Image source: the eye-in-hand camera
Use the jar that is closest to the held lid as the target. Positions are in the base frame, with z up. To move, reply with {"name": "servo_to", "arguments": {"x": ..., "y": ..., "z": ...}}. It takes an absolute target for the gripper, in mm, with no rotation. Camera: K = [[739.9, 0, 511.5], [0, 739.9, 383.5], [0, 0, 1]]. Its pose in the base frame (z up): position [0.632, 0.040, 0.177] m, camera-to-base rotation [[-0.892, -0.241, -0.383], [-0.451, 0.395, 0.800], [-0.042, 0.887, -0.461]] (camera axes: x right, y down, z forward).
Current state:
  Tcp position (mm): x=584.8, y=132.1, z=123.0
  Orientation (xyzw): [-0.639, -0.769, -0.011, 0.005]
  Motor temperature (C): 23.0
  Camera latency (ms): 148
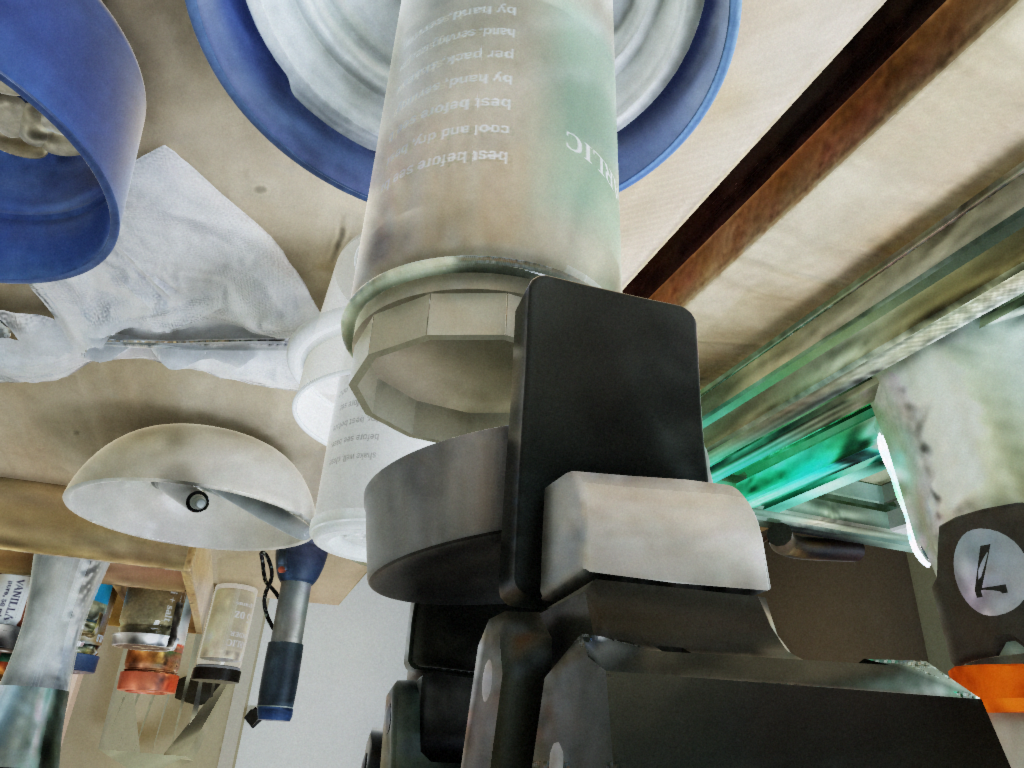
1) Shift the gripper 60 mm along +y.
{"name": "servo_to", "arguments": {"x": 584.8, "y": 192.1, "z": 123.0}}
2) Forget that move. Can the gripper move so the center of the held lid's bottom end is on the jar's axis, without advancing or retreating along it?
{"name": "servo_to", "arguments": {"x": 589.6, "y": 143.6, "z": 123.0}}
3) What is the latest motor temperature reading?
23.0 C
